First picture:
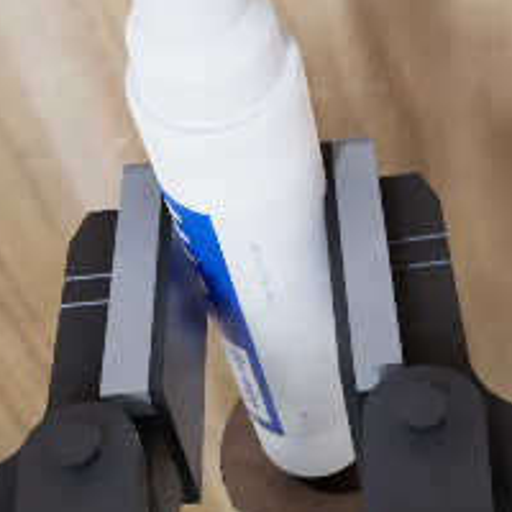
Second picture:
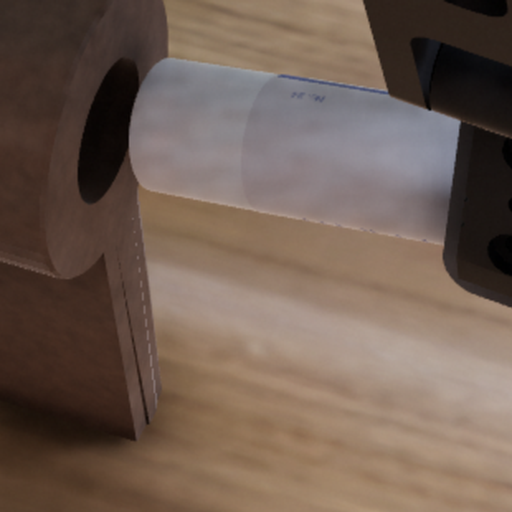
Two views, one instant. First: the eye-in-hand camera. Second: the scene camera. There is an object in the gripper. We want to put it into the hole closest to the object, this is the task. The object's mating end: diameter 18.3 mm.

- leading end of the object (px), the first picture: (314, 424)
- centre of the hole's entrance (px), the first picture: (342, 438)
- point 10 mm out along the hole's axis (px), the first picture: (332, 404)
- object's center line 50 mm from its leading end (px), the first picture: (271, 274)
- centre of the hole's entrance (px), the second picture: (108, 130)
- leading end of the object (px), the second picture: (160, 124)
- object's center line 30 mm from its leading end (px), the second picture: (362, 159)
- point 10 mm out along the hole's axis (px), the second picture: (178, 150)
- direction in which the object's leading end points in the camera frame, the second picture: [-0.93, -0.18, 0.33]
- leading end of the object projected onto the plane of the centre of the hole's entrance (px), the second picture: (119, 112)
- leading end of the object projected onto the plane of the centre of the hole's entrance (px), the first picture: (320, 443)

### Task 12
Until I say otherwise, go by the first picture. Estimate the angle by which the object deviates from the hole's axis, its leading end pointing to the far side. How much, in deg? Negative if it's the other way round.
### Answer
11

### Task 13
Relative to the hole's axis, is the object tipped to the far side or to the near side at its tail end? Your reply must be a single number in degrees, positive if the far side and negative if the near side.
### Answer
-11

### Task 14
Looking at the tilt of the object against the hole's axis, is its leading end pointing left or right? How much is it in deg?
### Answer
left, 1°

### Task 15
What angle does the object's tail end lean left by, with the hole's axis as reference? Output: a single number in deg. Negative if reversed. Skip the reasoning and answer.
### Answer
-1

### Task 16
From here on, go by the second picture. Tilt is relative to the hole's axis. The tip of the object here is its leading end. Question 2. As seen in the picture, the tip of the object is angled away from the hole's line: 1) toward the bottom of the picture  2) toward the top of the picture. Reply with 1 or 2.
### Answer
1

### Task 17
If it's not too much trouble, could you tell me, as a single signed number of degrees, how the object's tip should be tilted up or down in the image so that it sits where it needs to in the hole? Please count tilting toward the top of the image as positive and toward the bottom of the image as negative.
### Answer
+6°

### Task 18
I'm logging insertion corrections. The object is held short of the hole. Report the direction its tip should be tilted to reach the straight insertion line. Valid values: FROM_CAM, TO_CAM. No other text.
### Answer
TO_CAM

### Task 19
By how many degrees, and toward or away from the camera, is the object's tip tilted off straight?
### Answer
10 degrees, away from the camera.
